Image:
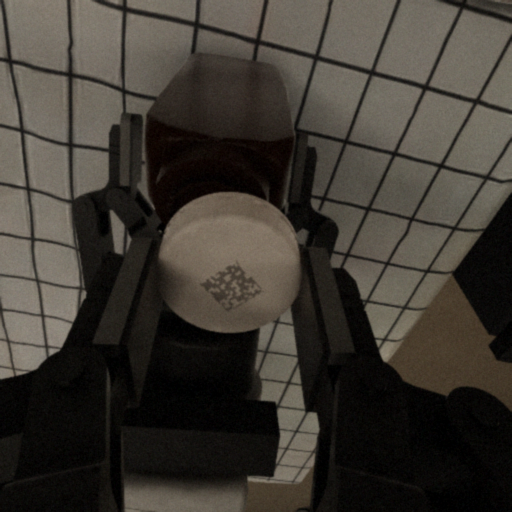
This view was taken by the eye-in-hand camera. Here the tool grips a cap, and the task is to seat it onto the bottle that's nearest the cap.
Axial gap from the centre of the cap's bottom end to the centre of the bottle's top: 32 mm
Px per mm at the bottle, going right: 2.8
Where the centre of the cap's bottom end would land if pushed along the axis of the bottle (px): (234, 198)
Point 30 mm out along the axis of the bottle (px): (202, 276)
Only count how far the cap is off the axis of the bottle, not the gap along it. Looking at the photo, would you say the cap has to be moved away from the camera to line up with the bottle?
Yes
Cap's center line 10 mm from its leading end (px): (229, 275)
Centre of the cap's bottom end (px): (230, 254)
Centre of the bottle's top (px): (210, 222)
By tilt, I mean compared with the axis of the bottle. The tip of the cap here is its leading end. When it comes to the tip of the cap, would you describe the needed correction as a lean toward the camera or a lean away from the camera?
Toward
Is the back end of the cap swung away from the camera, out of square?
No
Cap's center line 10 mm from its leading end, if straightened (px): (228, 277)
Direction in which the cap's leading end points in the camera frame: [-0.02, -0.55, 0.83]
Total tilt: 4 degrees
